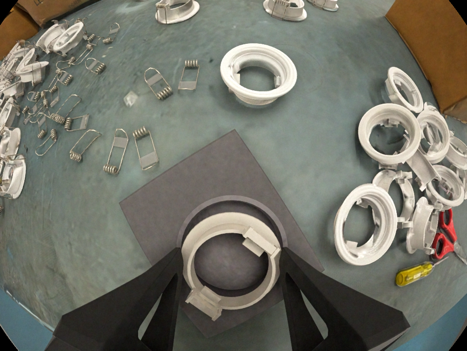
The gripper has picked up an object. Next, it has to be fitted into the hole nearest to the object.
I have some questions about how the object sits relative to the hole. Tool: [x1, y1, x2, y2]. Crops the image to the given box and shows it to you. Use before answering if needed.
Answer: [160, 151, 360, 351]
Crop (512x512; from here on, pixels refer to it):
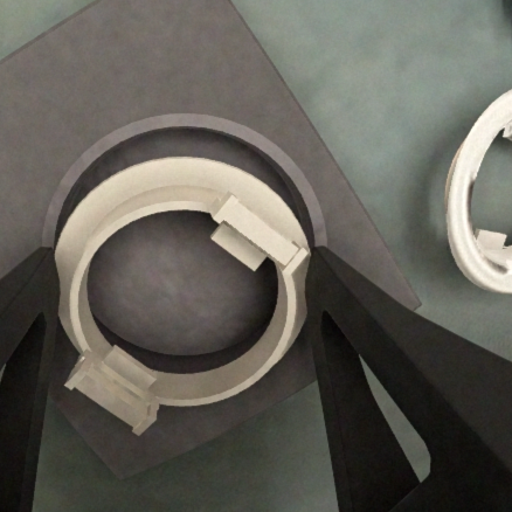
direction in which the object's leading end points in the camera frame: [-0.01, 0.15, 0.99]
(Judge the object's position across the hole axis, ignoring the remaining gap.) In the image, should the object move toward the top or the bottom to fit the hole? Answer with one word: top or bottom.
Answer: top
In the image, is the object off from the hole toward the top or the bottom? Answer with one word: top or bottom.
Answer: bottom
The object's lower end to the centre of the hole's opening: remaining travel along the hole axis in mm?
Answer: Unclear from nearly end-on: about 0 to 9 mm. A look from the side would help.
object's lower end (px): (182, 285)
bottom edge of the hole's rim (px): (184, 376)
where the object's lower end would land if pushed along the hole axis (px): (182, 282)
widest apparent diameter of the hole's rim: 262 px
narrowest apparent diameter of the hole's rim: 248 px
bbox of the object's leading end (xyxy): [53, 156, 311, 397]
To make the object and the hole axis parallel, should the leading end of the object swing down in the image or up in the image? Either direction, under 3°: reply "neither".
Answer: neither
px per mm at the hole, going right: 4.2
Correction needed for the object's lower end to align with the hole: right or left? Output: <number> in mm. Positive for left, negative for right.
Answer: 0
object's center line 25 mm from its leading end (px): (183, 323)
